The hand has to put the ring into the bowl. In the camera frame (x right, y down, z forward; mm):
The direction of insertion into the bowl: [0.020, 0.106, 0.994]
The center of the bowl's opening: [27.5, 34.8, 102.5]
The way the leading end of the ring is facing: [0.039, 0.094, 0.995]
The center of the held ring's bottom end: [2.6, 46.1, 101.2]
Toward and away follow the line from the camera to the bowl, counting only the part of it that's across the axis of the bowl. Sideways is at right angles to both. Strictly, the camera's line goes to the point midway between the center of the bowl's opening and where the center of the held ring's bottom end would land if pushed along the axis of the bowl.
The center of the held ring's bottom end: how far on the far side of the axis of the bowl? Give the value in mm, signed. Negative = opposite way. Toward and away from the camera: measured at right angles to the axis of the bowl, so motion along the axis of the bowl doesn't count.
0.4

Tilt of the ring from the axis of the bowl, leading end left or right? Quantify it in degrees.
1° right

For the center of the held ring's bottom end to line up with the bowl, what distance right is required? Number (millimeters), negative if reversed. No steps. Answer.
27.4

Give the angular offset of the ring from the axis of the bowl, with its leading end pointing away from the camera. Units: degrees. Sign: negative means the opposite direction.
0
